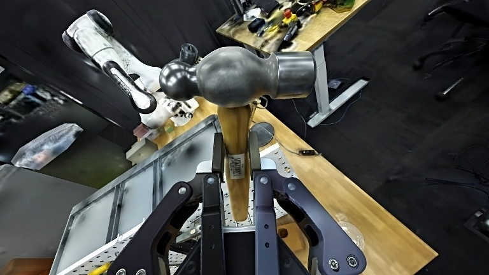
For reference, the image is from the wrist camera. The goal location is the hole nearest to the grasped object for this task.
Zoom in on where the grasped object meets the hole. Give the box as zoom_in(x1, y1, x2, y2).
zoom_in(180, 115, 340, 275)
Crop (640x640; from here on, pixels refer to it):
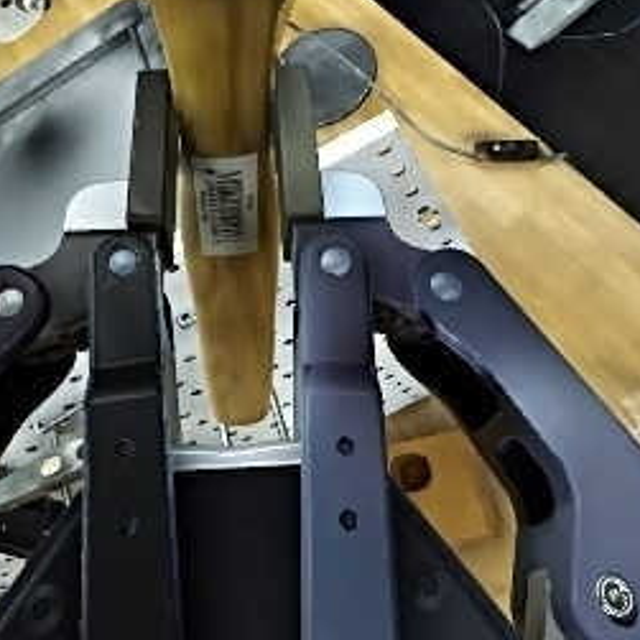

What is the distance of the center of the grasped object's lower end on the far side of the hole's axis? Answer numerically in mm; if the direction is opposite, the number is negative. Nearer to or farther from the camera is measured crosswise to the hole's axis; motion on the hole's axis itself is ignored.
-5

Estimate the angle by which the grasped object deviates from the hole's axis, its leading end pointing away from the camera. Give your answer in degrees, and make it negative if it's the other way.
23

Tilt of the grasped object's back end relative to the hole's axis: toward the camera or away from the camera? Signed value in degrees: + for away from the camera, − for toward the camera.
-23

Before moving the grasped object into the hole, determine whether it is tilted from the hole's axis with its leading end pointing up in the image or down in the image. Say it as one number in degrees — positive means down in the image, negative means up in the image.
13

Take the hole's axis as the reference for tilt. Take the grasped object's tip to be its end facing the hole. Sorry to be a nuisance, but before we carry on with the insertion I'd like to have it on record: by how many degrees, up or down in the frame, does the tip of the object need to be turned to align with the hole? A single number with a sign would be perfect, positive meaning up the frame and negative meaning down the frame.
+13°
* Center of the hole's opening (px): (409, 472)
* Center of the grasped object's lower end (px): (241, 402)
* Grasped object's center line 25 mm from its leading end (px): (240, 387)
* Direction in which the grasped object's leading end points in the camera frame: [0.00, 0.63, 0.78]

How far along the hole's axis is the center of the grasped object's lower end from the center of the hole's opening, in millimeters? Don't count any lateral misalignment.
Unclear at this size: about 278 to 345 mm. A closer look would settle it.
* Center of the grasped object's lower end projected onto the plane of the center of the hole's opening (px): (416, 472)
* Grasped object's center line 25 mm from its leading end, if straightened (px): (216, 392)
